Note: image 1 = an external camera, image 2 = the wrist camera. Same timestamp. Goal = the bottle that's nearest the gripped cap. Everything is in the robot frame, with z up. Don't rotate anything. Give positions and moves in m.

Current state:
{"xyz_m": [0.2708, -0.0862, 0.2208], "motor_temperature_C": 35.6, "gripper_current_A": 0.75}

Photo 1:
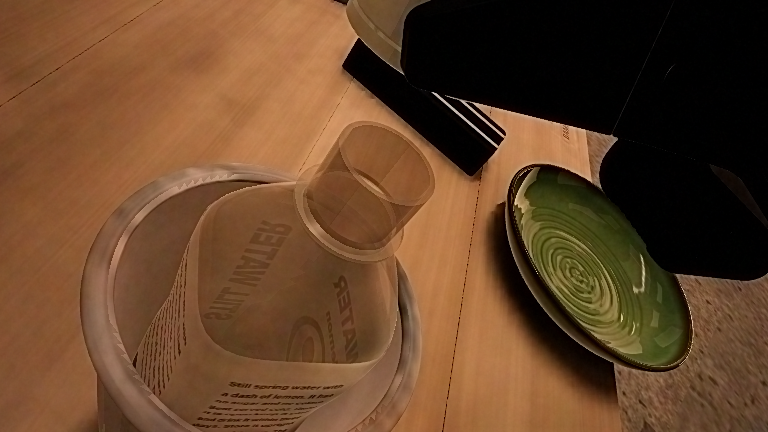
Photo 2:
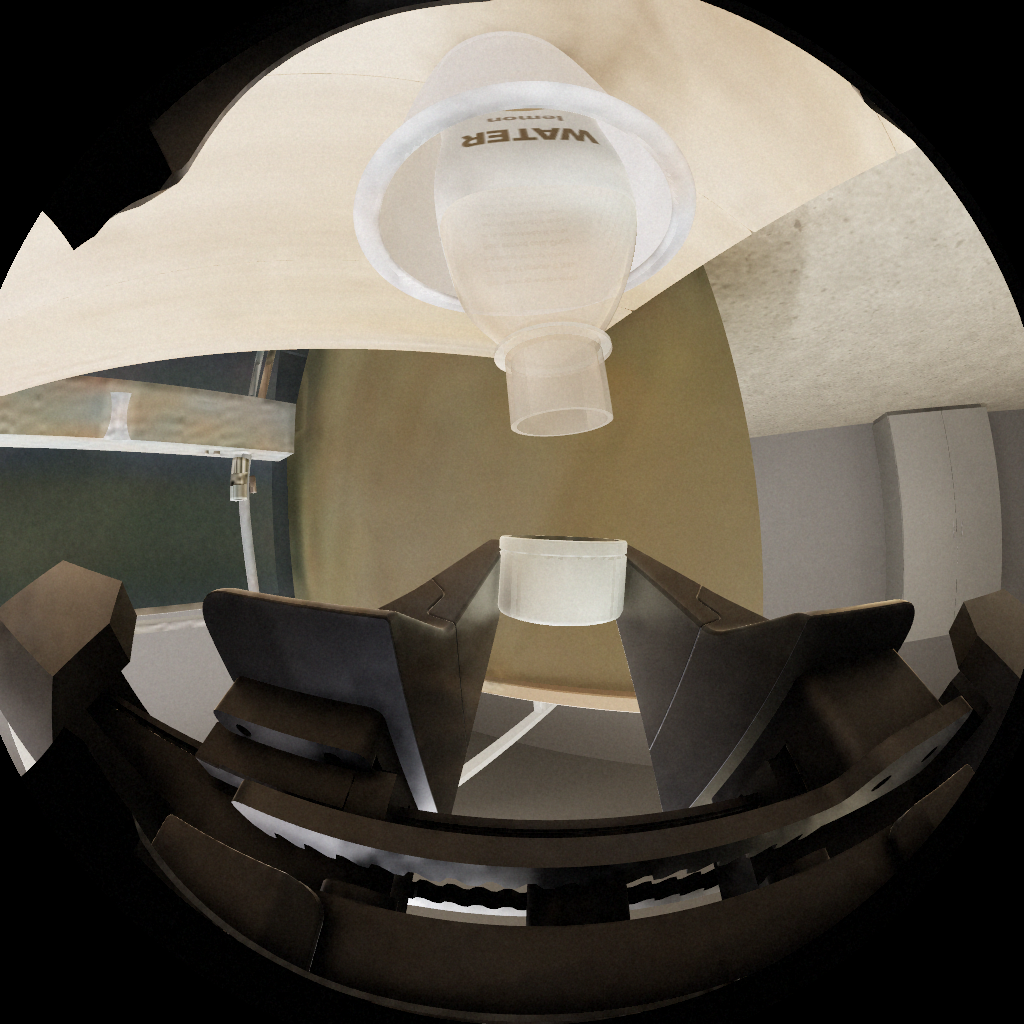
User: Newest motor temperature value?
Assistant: 35.6 C
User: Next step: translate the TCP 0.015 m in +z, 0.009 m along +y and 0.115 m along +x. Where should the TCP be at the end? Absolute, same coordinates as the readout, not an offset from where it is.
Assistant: [0.3858, -0.0772, 0.2358]
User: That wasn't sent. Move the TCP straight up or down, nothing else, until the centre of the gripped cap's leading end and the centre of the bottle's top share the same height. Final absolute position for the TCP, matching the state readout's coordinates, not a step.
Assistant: [0.2708, -0.0862, 0.1934]
